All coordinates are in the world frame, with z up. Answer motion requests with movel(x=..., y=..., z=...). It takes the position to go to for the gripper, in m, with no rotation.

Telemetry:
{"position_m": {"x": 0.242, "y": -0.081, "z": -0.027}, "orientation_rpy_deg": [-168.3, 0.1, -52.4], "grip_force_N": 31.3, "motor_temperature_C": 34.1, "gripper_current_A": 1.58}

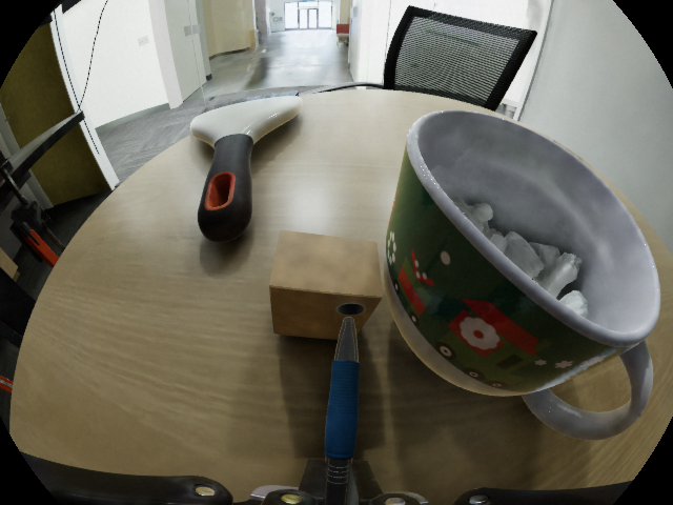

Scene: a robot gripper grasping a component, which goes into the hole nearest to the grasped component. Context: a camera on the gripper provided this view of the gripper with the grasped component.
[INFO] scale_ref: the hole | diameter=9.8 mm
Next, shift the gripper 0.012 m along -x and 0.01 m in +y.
movel(x=0.230, y=-0.071, z=-0.027)
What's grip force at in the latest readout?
31.3 N
